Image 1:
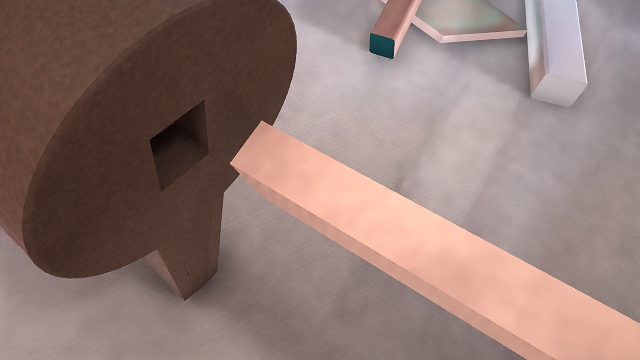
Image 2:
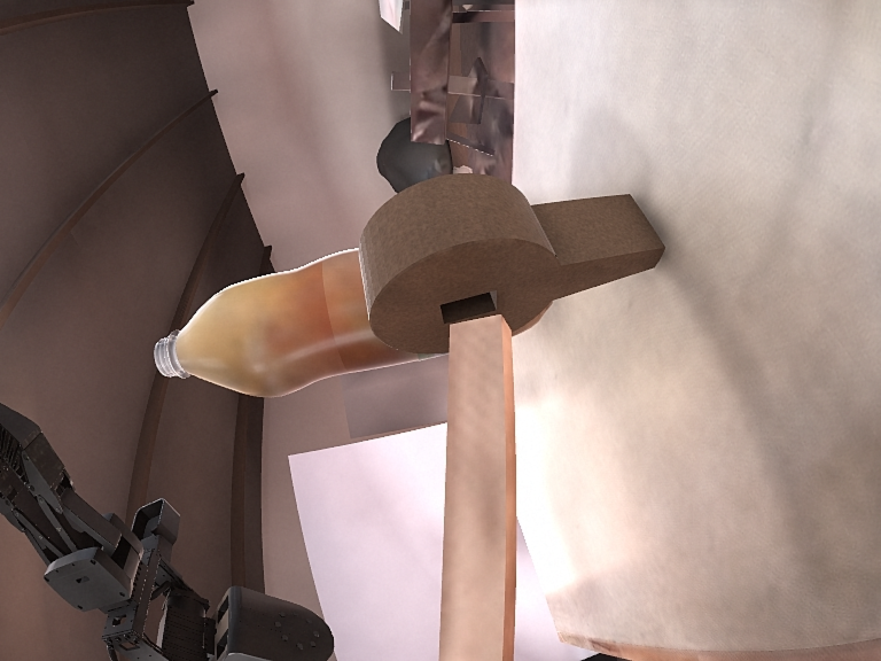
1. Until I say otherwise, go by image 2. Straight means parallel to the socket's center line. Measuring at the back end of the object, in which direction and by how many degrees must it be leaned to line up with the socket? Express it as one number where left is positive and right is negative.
-15°
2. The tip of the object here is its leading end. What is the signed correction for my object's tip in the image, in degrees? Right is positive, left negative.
-15°
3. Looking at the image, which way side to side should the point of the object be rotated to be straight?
Left
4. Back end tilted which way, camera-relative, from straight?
Toward the camera.
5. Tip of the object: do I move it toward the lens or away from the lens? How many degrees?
Toward the lens, 4°
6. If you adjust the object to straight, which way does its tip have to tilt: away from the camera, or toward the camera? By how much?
Toward the camera, 4 degrees
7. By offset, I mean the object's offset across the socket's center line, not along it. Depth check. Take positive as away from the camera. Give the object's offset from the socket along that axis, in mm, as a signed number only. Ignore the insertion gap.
-11
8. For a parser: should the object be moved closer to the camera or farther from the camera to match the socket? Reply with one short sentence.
It should be moved farther from the camera.
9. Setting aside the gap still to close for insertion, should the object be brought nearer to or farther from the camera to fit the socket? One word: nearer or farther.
farther
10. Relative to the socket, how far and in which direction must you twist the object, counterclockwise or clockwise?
Twist it 19° clockwise.
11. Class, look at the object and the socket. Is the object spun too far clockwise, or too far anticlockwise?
anticlockwise
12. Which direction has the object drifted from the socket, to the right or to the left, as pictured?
It has drifted to the right.
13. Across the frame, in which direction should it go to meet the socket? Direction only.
left
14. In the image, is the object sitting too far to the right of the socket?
Yes
